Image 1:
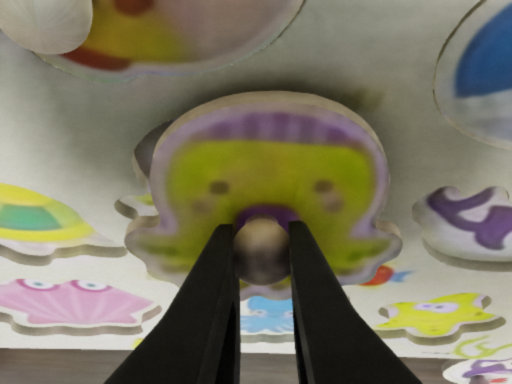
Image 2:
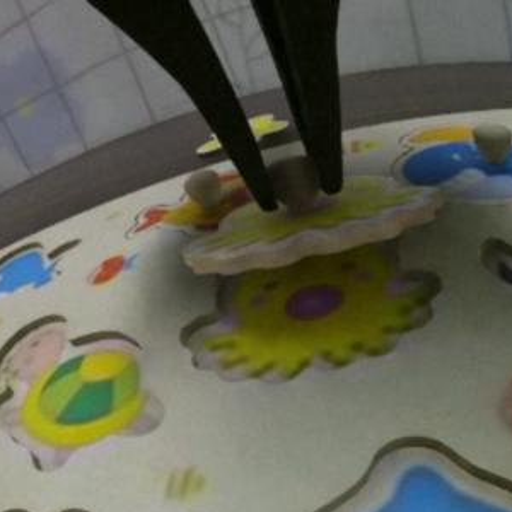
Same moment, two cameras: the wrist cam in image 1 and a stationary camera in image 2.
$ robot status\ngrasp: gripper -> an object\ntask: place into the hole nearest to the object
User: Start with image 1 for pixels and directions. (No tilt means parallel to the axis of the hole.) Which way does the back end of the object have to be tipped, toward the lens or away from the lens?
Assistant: Away from the lens
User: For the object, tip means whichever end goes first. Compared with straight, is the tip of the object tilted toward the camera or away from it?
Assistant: The tip is tilted 14° away from the camera.
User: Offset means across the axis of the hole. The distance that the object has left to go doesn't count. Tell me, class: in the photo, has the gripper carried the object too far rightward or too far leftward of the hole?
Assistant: It has carried it too far rightward.
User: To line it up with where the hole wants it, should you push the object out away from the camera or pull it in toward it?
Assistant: Push out
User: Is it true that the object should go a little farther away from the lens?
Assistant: Yes
